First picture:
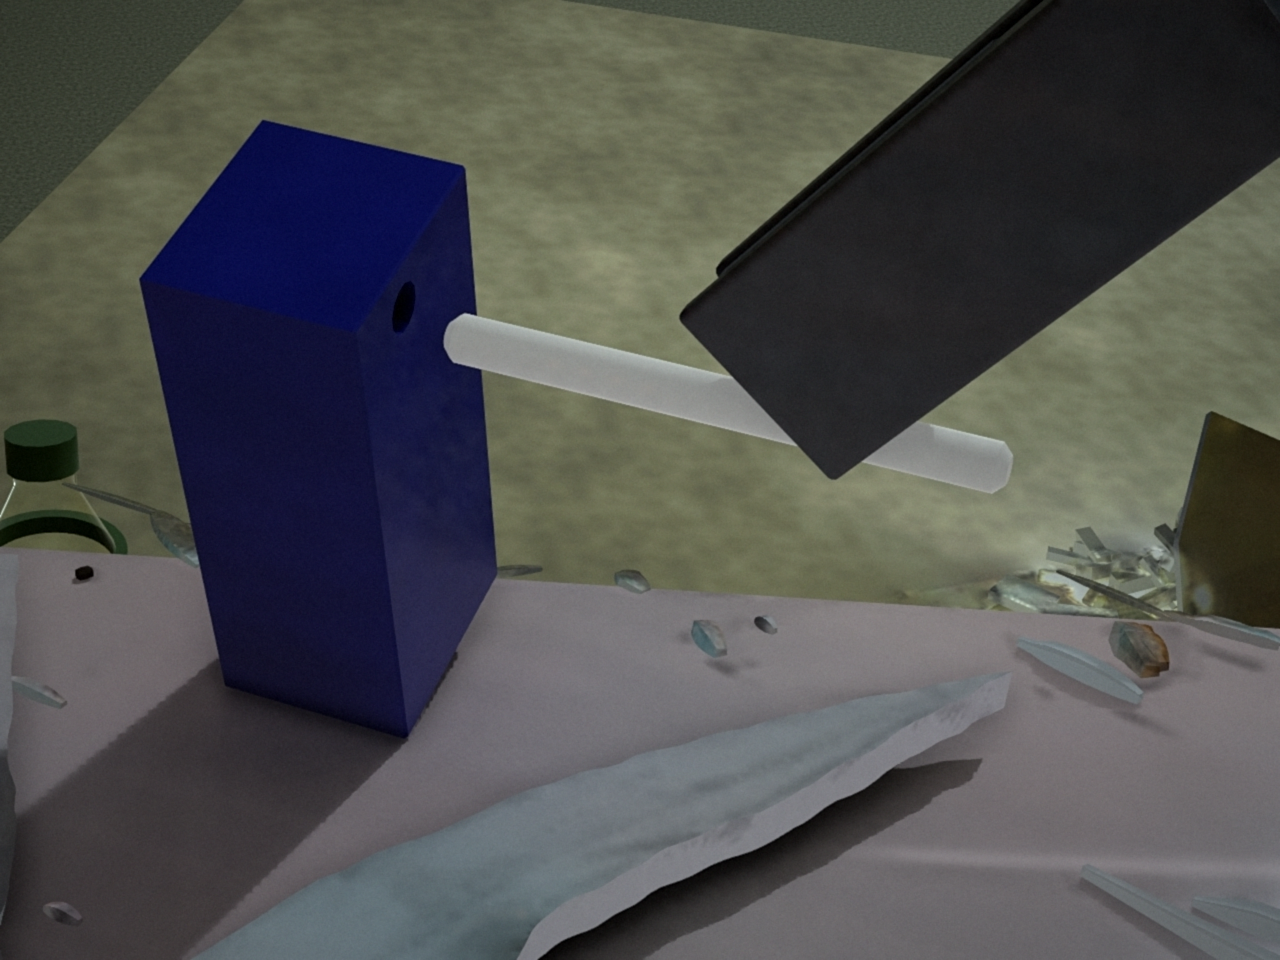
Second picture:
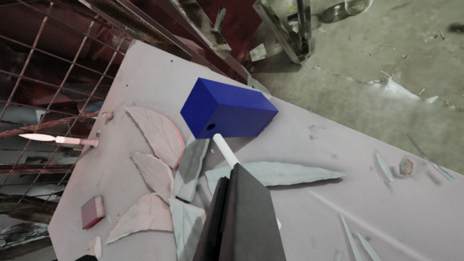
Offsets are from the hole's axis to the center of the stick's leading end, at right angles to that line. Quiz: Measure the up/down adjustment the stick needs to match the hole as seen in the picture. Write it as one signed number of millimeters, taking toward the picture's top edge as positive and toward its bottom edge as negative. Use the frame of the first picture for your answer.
+2 mm
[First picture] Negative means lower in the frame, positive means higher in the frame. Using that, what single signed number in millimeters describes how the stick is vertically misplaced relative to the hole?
-2 mm
